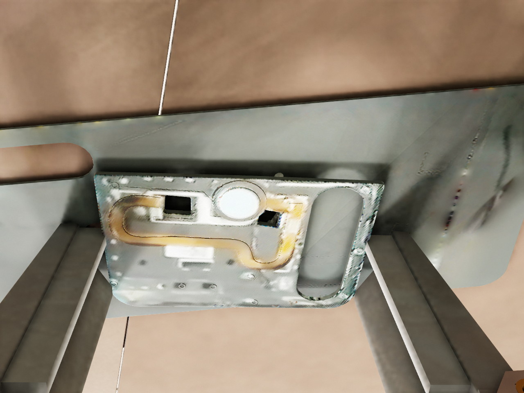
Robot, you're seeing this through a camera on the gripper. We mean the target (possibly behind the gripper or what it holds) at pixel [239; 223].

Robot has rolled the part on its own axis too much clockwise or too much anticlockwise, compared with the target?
clockwise
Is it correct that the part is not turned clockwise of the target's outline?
No
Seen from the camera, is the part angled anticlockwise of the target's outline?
No
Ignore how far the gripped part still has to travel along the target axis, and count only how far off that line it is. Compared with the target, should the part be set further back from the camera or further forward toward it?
Further forward
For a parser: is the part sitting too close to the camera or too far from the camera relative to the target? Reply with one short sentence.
It is too far from the camera.
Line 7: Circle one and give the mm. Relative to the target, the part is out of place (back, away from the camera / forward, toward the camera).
Back, away from the camera, 4.4 mm
